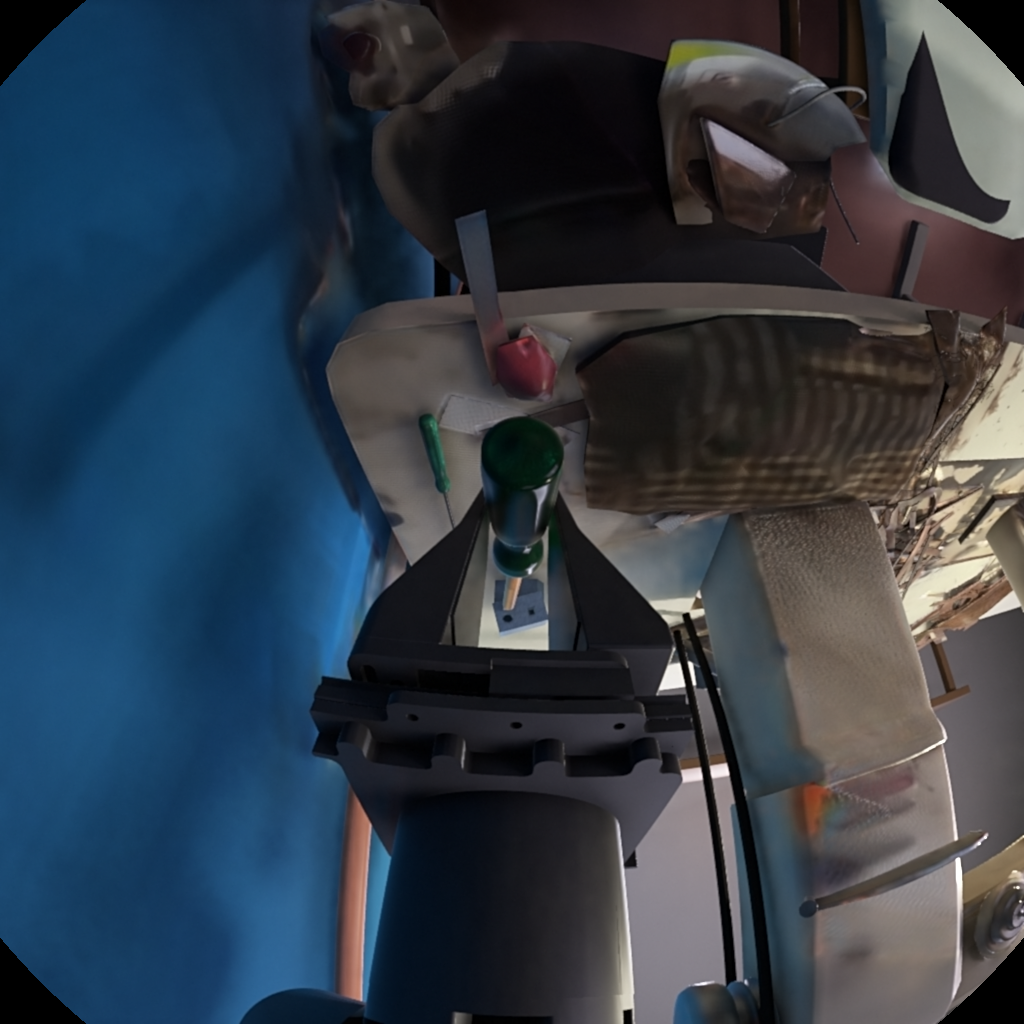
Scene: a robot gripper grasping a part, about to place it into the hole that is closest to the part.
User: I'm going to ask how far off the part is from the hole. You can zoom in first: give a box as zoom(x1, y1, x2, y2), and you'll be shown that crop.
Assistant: zoom(450, 560, 550, 660)
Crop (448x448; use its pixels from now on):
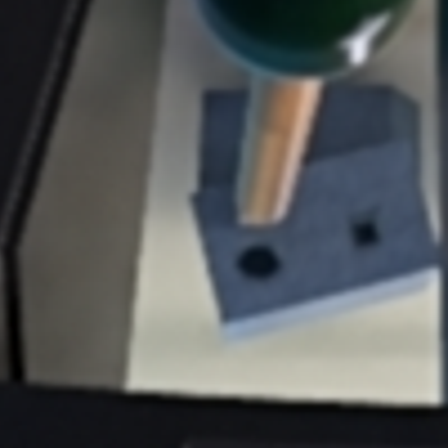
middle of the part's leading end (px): x=258, y=219
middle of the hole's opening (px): x=257, y=256
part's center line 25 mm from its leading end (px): x=260, y=182
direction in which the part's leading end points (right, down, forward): [-0.02, 0.41, 0.91]
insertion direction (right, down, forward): [-0.01, 0.34, 0.94]

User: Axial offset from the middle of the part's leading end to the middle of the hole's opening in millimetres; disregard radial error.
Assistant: Hard to tell when looking along the axis: roughly 0 to 22 mm. A side view would settle it.
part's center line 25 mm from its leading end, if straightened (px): x=259, y=195
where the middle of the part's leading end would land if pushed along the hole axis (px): x=258, y=220

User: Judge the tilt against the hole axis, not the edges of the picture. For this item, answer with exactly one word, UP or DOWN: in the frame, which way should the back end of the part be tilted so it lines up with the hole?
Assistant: DOWN

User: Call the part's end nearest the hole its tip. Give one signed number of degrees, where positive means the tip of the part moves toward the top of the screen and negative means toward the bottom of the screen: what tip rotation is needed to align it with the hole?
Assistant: 4

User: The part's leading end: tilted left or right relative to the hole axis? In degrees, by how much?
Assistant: 1 degree left

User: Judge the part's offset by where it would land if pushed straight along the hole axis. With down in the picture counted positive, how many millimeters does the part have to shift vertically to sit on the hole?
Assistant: 5.5 mm

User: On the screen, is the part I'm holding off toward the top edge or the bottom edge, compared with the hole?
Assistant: top
